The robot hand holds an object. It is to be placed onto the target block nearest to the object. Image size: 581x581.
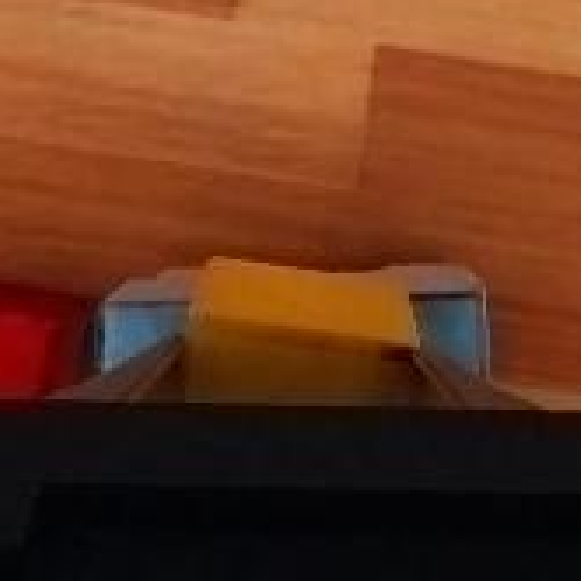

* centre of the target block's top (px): (292, 403)
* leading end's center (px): (295, 372)
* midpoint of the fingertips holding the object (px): (288, 364)
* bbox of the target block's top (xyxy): [86, 289, 499, 526]
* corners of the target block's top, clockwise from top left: (95, 302), (484, 289), (499, 510), (86, 526)
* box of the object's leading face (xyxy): [179, 252, 406, 497]
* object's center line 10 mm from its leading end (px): (293, 399)
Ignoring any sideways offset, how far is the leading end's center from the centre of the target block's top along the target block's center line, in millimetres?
Can't tell exactly from nearly end-on: probably 0 to 9 mm. A side view would settle it.
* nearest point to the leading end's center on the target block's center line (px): (291, 410)
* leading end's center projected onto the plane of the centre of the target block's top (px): (295, 366)
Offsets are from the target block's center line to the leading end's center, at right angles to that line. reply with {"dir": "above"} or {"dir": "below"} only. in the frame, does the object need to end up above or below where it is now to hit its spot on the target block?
{"dir": "below"}
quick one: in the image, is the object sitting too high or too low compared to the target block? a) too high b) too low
a
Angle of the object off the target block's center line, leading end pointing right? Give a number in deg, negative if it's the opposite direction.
+1
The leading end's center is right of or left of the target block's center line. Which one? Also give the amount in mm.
right, 0.4 mm
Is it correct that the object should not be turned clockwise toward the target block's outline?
Yes
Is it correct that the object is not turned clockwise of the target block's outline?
No
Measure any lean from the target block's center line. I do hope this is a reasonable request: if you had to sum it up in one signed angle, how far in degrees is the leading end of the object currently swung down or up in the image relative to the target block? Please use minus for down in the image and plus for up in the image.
+8°
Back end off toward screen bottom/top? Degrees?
Toward screen bottom, 8°
